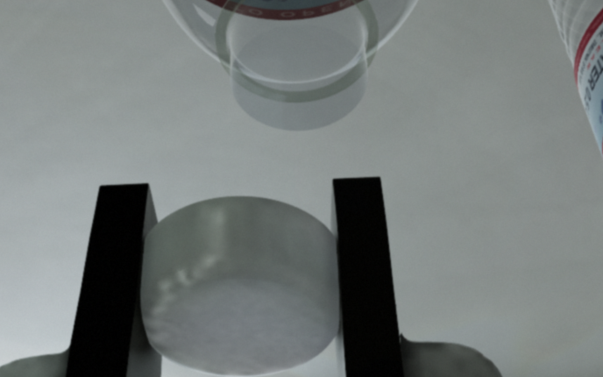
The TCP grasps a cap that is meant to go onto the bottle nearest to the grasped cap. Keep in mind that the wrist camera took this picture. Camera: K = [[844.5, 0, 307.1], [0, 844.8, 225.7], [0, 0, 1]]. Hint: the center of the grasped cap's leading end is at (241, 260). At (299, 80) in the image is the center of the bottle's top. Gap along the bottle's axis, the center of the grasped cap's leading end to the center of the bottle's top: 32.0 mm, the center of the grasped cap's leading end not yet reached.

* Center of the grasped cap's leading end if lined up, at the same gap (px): (307, 234)

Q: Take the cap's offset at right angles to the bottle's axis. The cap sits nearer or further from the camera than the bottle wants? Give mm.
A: Further, 6 mm.

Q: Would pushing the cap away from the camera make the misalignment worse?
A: Yes
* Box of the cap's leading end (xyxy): [140, 193, 340, 317]
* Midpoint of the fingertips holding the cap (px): (242, 220)

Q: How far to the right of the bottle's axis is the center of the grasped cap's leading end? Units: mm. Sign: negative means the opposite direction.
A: -9
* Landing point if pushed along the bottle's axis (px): (242, 107)
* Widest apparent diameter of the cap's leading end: 200 px
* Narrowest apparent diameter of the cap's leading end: 123 px

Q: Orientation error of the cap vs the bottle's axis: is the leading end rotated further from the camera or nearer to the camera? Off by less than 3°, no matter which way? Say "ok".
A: ok
